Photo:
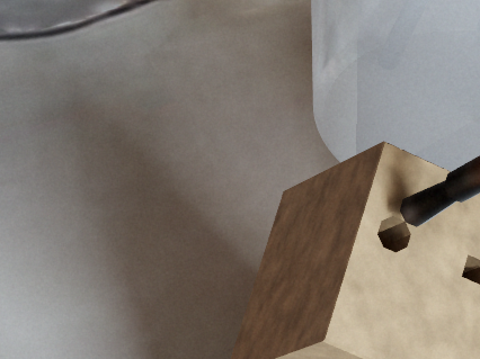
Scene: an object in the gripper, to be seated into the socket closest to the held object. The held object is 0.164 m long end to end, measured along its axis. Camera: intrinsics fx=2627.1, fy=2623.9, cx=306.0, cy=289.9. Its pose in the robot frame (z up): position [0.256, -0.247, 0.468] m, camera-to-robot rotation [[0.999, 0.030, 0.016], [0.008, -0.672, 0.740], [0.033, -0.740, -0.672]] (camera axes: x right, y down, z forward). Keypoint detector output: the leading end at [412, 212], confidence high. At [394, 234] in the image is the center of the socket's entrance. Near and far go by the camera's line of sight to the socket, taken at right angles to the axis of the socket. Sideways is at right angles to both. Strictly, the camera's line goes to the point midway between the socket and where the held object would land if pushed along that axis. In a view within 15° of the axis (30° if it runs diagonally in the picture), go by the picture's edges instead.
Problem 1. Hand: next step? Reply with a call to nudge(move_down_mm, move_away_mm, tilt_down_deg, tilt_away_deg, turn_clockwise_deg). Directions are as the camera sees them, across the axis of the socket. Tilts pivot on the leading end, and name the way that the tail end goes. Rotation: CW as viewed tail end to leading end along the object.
nudge(2.7, -2.8, 3, -4, 0)
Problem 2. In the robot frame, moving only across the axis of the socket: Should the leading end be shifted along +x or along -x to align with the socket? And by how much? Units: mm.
-x, 1.1 mm
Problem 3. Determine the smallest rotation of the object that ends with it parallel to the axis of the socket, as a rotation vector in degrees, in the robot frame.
[4, -1, -3]
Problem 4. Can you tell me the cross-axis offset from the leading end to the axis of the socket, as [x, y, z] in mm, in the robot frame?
[-1.1, -3.3, -1.8]
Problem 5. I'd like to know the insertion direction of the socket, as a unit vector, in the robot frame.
[-0.39, 0.55, -0.74]
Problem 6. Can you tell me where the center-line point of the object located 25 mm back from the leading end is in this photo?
[472, 178]
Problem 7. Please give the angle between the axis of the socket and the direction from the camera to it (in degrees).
28°
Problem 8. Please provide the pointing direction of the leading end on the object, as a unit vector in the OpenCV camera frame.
[-0.45, 0.24, 0.86]
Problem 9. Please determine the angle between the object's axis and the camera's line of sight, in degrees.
33°
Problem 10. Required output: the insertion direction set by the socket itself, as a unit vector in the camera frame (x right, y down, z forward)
[-0.41, 0.17, 0.90]
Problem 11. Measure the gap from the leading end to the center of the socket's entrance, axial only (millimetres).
5.8 mm
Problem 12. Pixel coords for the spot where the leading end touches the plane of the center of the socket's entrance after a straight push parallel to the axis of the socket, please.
[399, 217]
